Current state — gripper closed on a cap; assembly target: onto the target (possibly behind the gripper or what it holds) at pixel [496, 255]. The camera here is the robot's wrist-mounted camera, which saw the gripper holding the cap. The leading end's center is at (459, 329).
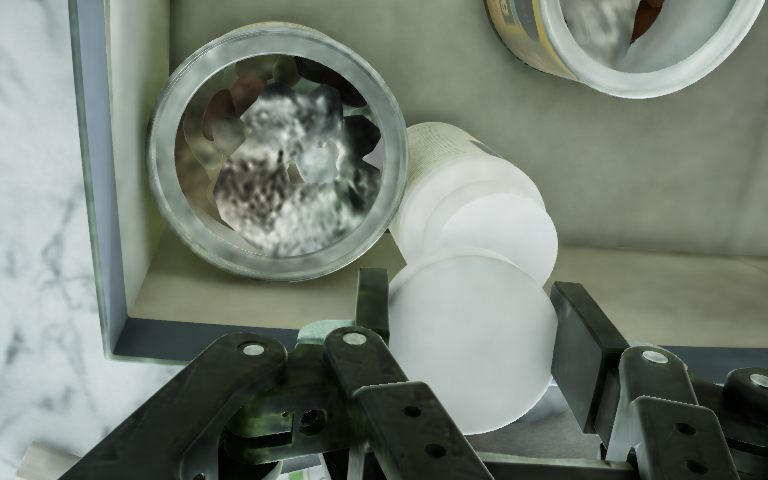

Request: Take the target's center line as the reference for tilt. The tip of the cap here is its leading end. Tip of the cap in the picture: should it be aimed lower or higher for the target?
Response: higher
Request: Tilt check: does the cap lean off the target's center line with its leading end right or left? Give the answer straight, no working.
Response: Right
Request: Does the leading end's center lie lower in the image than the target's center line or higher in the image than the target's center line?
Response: Lower
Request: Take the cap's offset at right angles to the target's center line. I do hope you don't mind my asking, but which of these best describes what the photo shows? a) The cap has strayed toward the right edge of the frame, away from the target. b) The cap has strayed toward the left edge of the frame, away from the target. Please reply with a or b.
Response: b
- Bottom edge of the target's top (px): (492, 314)
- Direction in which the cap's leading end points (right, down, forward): [-0.04, -0.15, 0.99]
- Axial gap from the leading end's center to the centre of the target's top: 27.5 mm
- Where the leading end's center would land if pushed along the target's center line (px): (435, 288)
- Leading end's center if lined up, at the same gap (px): (529, 292)
